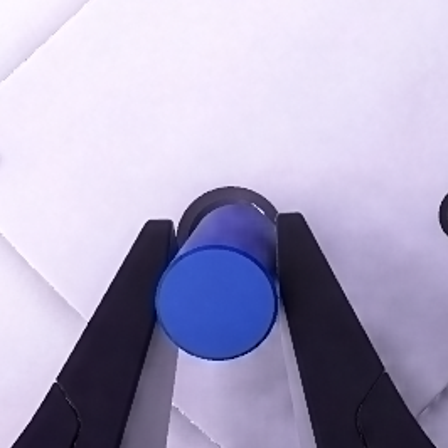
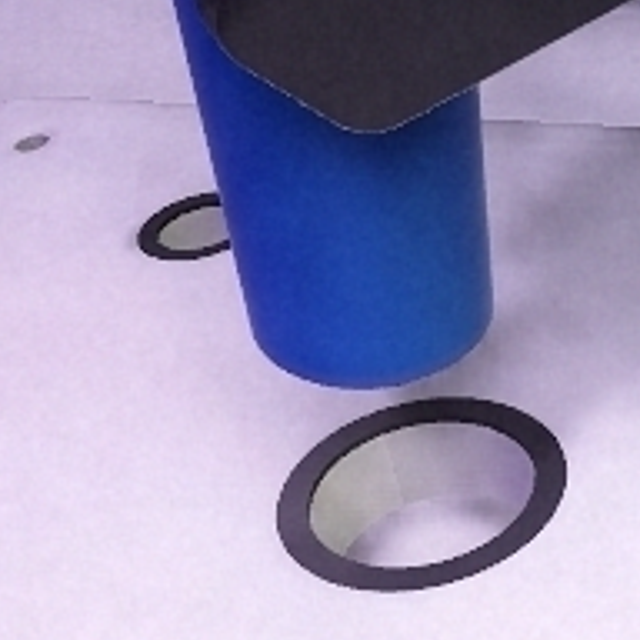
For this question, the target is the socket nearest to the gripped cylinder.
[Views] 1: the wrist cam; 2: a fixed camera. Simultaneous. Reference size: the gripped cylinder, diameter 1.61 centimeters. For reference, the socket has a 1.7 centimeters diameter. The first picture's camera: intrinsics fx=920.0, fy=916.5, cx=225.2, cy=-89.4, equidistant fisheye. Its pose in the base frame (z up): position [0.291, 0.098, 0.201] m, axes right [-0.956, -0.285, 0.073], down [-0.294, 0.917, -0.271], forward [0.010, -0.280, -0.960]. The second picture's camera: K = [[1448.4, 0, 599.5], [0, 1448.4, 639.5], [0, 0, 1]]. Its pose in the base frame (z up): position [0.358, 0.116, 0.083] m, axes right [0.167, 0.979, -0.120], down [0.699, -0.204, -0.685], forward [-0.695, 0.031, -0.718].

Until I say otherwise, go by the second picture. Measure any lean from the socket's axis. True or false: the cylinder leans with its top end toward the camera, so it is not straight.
True
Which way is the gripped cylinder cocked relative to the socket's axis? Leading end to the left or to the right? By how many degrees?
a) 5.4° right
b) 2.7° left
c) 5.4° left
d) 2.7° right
c
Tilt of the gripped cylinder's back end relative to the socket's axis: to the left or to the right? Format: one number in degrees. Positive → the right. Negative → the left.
5.4
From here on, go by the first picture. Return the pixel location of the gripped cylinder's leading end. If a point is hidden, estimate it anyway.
(236, 246)
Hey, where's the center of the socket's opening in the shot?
(231, 240)
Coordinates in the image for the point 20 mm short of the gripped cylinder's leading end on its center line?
(229, 265)
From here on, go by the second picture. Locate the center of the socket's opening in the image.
(421, 487)
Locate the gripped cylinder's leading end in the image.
(373, 313)
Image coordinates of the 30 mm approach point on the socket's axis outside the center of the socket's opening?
(315, 104)
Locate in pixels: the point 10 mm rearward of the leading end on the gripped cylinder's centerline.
(353, 183)
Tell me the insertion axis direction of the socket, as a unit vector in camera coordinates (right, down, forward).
[0.12, 0.69, 0.72]
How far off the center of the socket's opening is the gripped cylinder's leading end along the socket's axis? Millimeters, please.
15 mm
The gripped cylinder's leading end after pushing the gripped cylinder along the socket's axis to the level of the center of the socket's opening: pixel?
(421, 489)
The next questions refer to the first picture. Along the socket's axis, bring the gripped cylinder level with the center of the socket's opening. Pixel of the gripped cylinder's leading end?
(229, 239)
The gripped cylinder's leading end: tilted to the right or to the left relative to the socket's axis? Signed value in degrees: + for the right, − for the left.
7.9
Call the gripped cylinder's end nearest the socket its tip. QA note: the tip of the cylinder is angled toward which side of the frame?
Right
